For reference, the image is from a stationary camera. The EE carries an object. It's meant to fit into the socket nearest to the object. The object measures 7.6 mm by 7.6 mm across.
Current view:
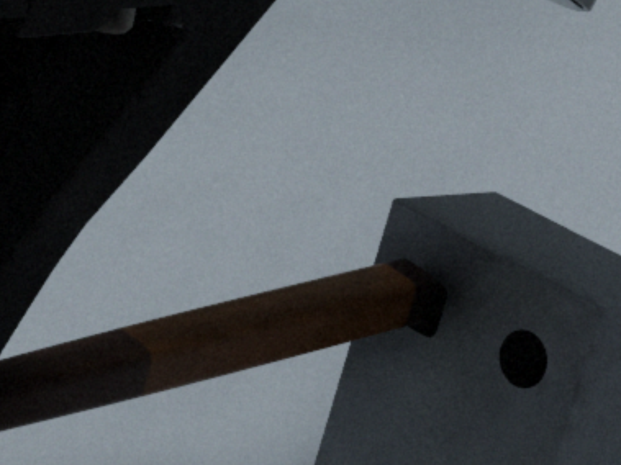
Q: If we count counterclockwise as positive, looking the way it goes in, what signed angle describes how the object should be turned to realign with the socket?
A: 4.6°

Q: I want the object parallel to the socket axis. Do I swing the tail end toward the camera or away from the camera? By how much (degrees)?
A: Toward, 3.6°

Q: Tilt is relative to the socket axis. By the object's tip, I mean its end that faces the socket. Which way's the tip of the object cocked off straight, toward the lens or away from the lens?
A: Toward

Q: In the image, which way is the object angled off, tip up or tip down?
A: Tip up

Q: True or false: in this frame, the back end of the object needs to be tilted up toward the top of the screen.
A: True

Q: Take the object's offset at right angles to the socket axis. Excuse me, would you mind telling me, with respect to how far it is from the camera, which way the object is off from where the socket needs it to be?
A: Too near the camera

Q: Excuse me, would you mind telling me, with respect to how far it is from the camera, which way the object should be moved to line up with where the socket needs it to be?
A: Farther from the camera
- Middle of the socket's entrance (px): (420, 303)
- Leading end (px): (416, 289)
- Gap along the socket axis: 2 mm
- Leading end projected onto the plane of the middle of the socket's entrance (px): (424, 288)
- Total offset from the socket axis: 2 mm
